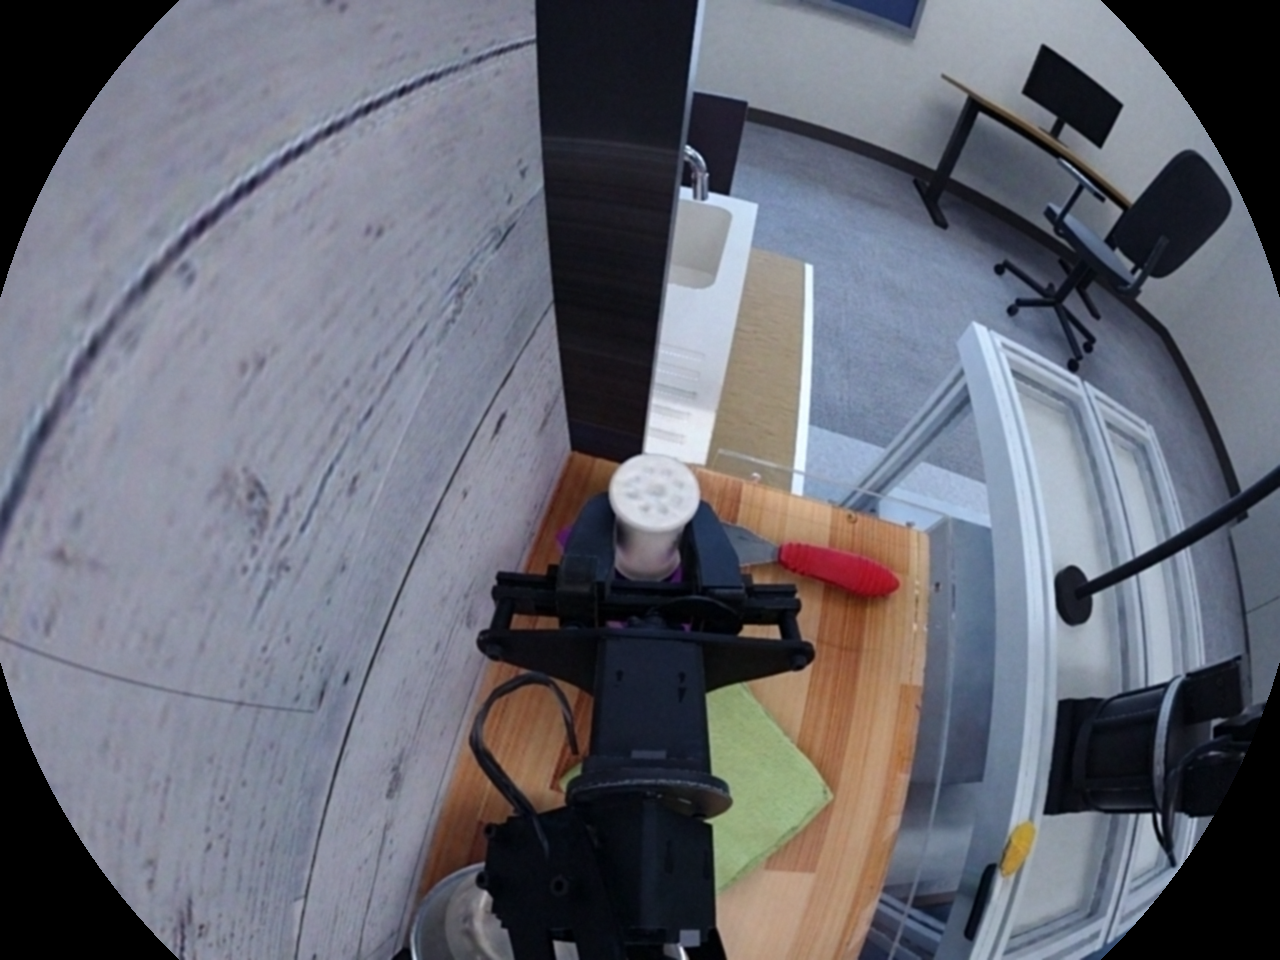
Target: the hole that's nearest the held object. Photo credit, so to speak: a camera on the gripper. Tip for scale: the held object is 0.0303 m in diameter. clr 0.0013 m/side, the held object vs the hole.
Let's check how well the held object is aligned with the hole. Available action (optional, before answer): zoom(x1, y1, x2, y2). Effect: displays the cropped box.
zoom(530, 430, 730, 630)
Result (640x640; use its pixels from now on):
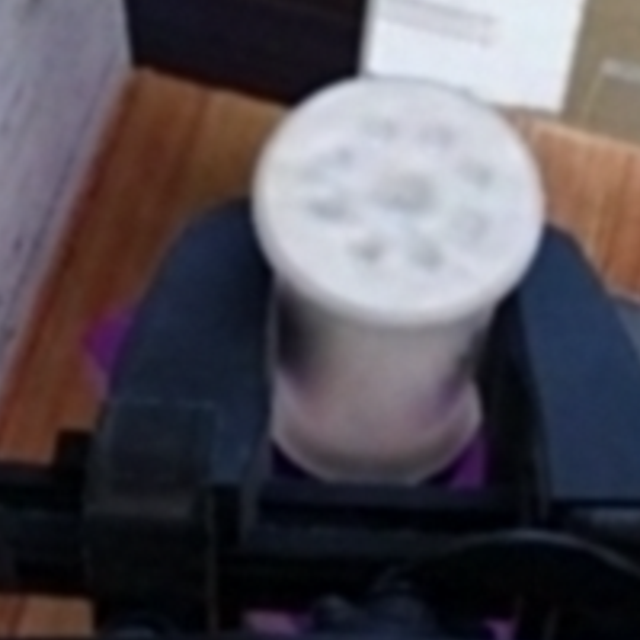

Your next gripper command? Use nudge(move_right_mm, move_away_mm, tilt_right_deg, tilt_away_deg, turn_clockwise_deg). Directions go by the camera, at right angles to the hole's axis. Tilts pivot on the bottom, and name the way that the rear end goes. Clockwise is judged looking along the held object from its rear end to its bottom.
nudge(-0.1, 2.3, 2, -4, 0)

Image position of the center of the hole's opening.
(365, 406)

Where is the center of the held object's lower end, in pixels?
(370, 385)

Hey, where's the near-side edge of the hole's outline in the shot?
(341, 514)

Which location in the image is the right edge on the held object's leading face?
(482, 408)

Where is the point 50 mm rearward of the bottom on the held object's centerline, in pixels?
(399, 193)

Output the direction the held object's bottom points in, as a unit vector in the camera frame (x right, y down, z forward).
[-0.05, 0.53, 0.85]

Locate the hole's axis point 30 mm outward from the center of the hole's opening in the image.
(382, 330)

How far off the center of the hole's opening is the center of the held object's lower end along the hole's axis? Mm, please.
15.5 mm

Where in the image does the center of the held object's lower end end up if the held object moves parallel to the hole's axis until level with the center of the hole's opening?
(363, 421)
